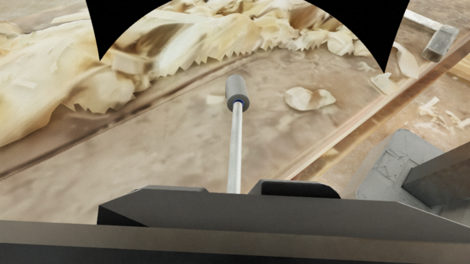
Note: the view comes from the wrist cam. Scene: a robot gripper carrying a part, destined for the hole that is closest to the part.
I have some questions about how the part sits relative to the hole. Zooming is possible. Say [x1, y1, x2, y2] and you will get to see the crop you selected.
[210, 70, 310, 170]
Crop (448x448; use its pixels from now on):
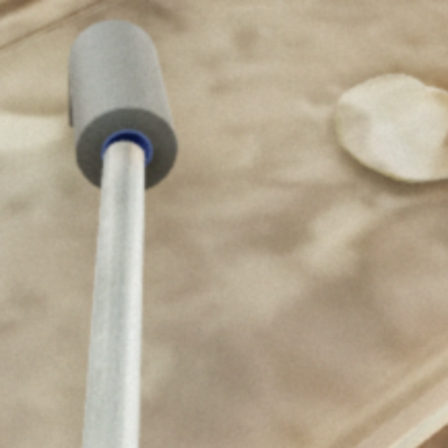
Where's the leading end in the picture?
(124, 155)
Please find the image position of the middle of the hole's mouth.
(126, 152)
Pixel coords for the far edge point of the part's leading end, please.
(127, 172)
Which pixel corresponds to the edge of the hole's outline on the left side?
(103, 156)
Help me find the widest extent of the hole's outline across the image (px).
46
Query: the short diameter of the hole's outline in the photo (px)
39
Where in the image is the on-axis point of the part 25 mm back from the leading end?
(120, 234)
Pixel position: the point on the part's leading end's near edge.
(121, 138)
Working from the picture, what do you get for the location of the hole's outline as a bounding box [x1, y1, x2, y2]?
[104, 132, 149, 172]
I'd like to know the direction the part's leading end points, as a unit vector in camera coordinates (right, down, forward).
[0.04, -0.68, 0.73]
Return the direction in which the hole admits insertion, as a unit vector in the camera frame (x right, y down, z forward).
[-0.07, -0.64, 0.77]
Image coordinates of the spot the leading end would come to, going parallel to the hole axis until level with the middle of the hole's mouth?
(123, 151)
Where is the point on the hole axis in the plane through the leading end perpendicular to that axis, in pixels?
(127, 157)
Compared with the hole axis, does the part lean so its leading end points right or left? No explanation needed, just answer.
Right
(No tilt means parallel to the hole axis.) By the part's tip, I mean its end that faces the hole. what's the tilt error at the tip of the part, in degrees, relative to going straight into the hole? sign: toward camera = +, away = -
+2°
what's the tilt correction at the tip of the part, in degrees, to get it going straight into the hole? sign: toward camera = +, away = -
-2°
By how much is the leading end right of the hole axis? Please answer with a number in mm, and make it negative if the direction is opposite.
-0.6
